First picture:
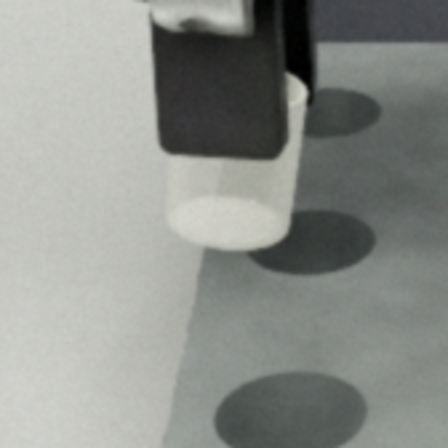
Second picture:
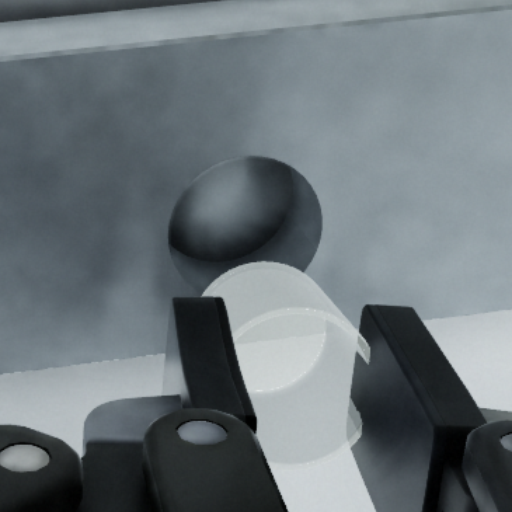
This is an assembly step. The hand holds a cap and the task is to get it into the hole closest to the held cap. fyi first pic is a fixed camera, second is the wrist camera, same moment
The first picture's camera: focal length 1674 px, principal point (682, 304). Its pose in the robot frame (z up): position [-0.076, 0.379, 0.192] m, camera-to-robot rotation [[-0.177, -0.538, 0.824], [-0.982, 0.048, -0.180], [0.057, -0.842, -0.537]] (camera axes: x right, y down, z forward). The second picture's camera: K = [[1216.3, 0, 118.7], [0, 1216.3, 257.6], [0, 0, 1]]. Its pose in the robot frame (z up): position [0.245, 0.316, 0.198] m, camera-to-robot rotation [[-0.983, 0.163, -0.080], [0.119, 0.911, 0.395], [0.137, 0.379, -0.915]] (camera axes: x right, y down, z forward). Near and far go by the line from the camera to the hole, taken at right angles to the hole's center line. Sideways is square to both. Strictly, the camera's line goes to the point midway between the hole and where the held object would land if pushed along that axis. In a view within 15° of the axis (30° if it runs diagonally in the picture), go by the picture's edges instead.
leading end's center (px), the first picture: (227, 225)
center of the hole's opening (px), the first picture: (310, 241)
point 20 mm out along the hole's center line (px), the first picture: (304, 149)
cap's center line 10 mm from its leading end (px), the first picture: (232, 177)
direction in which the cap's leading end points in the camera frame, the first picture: [-0.20, 0.88, 0.44]
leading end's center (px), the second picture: (260, 329)
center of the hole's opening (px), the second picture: (245, 231)
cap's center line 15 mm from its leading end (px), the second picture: (276, 359)
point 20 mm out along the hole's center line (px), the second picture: (278, 282)
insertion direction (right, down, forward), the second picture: [-0.14, -0.38, 0.92]
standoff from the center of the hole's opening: 4.4 mm
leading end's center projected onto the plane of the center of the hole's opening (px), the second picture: (254, 317)
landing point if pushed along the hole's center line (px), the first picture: (229, 245)
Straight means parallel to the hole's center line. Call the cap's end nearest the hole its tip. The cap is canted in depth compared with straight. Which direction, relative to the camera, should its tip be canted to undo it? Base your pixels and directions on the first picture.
Away from the camera
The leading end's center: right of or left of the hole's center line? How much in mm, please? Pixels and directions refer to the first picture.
15.1 mm left
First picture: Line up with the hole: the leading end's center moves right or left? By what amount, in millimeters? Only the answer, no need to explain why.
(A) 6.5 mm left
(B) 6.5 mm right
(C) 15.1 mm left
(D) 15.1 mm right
D
